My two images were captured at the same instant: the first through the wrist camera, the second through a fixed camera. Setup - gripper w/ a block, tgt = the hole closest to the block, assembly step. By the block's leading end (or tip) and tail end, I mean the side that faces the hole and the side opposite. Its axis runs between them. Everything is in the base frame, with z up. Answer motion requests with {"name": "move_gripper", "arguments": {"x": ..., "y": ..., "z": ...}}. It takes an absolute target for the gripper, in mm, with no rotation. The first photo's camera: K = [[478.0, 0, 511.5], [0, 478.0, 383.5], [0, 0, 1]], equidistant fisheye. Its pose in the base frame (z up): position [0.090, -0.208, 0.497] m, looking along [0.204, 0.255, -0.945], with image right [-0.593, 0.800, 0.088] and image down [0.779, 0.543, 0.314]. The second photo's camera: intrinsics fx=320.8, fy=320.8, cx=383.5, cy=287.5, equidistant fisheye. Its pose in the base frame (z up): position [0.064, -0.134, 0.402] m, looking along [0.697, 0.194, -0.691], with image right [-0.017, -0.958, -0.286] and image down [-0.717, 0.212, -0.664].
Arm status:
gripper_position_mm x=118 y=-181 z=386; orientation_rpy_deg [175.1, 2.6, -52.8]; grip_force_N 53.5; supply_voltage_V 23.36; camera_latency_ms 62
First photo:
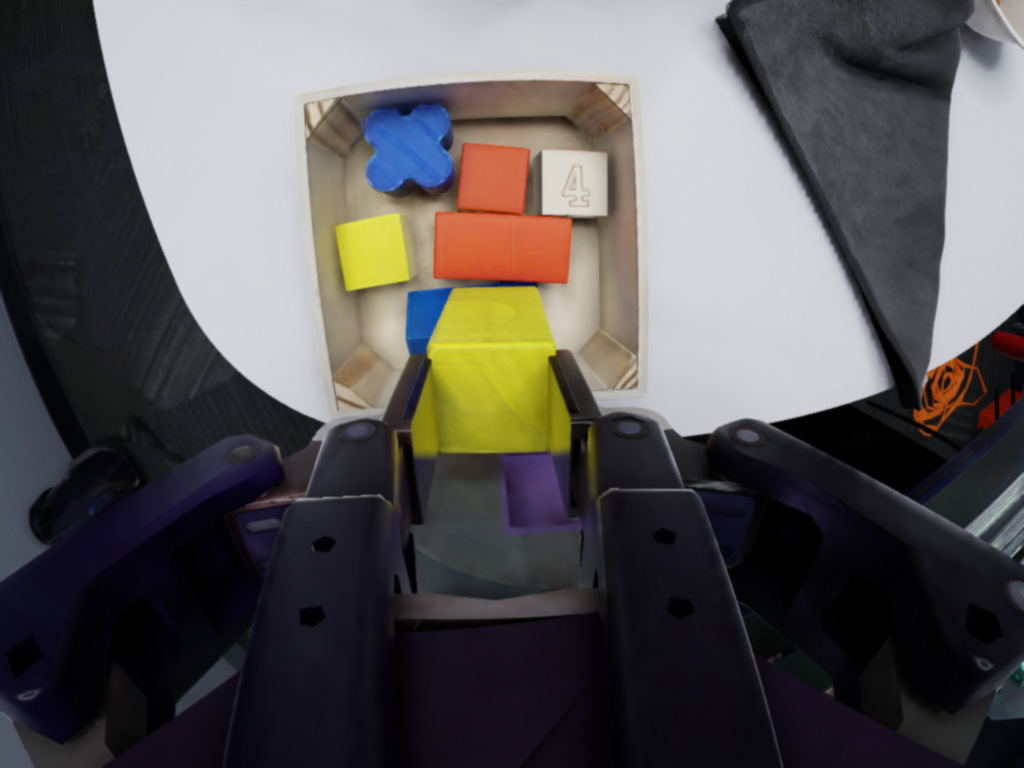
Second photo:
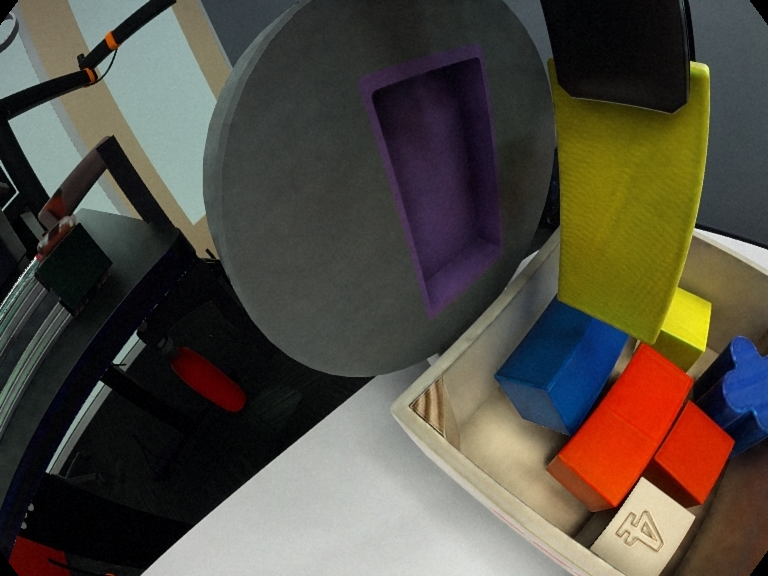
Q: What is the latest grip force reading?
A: 53.5 N

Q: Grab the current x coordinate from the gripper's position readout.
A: 118 mm

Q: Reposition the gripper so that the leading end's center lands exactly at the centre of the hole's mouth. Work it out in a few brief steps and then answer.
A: Now at x=118 y=-181 z=386
Move by x=9 y=31 z=-3
x: 118 + 9 = 127
y: -181 + 31 = -150
z: 386 - 3 = 383
=> {"name": "move_gripper", "arguments": {"x": 127, "y": -150, "z": 383}}
